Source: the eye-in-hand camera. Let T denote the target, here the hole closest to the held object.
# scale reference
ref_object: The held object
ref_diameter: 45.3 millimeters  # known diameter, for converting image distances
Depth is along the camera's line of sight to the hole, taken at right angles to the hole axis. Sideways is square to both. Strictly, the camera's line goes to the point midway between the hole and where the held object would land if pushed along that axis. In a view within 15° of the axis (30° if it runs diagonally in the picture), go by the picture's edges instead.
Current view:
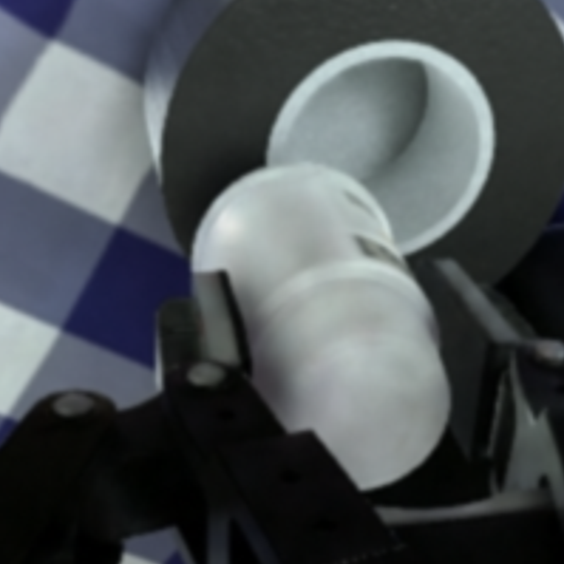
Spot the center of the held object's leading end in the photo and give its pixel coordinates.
[292, 259]
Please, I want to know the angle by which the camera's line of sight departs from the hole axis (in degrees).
31
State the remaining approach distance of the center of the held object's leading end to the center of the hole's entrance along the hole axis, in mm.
16.2 mm
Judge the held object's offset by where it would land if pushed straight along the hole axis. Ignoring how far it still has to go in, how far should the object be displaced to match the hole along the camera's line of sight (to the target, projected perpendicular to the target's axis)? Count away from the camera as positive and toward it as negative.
-1.5 mm
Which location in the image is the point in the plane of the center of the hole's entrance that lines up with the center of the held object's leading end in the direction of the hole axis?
[277, 224]
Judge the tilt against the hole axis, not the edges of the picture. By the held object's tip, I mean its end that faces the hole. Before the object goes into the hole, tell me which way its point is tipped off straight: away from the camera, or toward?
Away
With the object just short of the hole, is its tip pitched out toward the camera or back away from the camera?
Back away from the camera
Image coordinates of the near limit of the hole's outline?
[339, 72]
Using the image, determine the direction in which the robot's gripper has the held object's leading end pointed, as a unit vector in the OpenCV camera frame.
[0.02, -0.34, 0.94]
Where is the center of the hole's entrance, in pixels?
[384, 157]
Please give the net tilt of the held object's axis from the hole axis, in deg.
11
